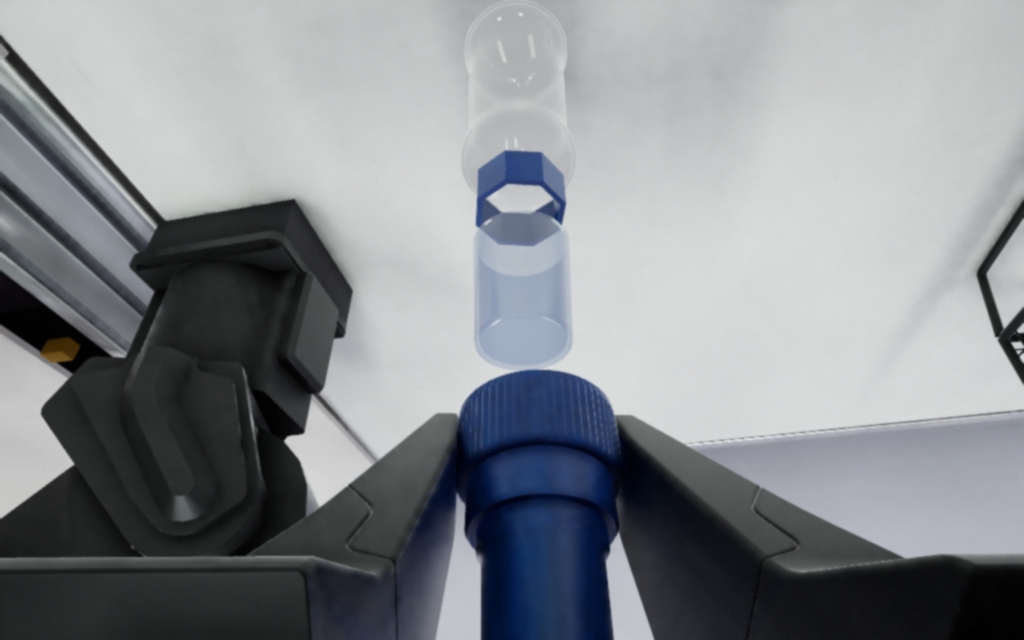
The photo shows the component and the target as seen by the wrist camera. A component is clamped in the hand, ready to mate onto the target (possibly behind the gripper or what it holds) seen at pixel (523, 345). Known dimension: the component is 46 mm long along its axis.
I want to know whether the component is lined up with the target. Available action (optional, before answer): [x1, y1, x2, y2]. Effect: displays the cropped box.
[230, 90, 780, 640]
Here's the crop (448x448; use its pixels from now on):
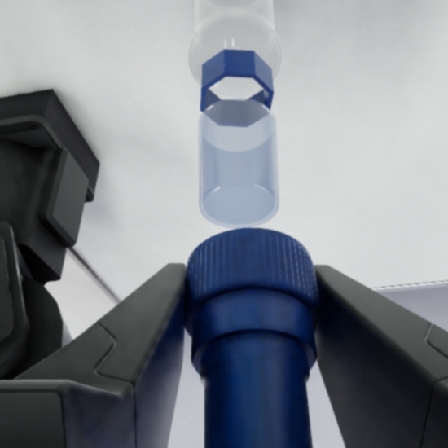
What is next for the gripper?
Tilt the component's tail end 11 degrees away from the camera, pivoting on its leading end. Move the component 1.9 mm left and 4.1 mm away from the camera. Then guide it straight on.
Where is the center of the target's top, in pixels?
x=239, y=208
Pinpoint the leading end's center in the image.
x=249, y=270
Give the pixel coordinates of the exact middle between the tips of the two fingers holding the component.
x=237, y=286
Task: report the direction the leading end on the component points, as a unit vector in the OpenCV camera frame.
[-0.01, -0.67, 0.74]
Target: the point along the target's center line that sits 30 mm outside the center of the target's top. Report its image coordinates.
x=242, y=322
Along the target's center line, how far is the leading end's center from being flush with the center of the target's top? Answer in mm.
19.7 mm
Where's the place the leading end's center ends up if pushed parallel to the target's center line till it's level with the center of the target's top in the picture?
x=246, y=198
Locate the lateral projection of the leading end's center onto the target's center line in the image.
x=241, y=278
